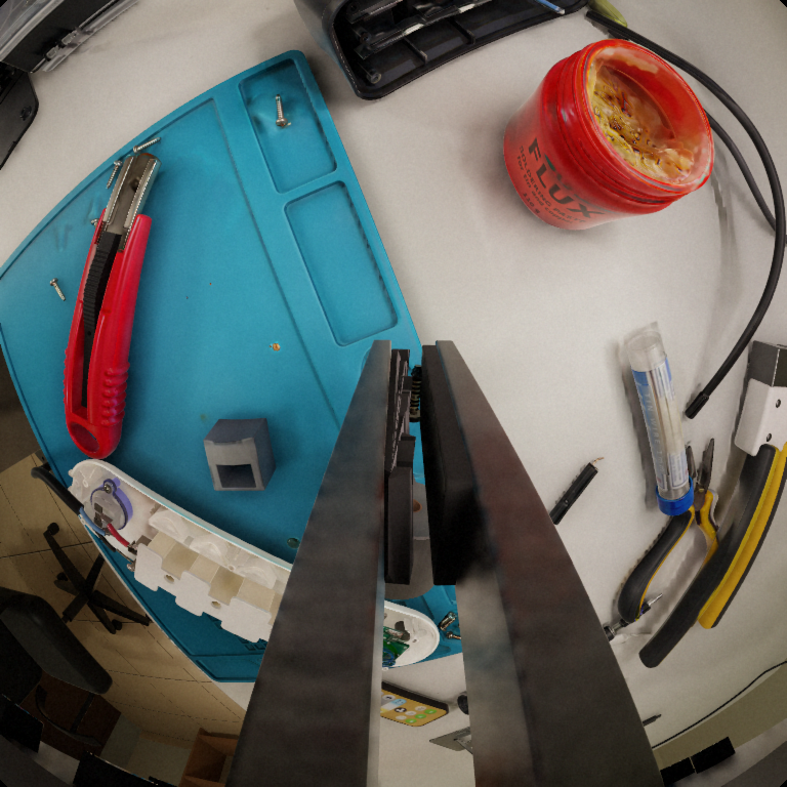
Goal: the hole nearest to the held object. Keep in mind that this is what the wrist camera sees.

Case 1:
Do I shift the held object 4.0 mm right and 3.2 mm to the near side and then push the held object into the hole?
Not yet. Tilt the held object's back end 4 degrees right and 12 degrees to the far side, pivoting on its leading end. Then make that move, and push it straight in.
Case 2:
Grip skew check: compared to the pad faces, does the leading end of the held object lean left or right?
left
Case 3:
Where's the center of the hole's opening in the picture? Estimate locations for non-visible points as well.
(407, 504)
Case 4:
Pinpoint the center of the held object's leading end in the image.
(411, 419)
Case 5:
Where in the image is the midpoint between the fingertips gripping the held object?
(412, 383)
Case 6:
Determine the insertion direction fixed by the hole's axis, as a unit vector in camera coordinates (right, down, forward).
[-0.20, 0.94, 0.27]
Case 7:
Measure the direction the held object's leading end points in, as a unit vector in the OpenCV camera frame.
[-0.11, 0.88, 0.46]
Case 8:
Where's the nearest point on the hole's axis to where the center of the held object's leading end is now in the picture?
(427, 428)
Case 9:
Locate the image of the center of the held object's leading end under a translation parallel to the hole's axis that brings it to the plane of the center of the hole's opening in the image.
(393, 494)
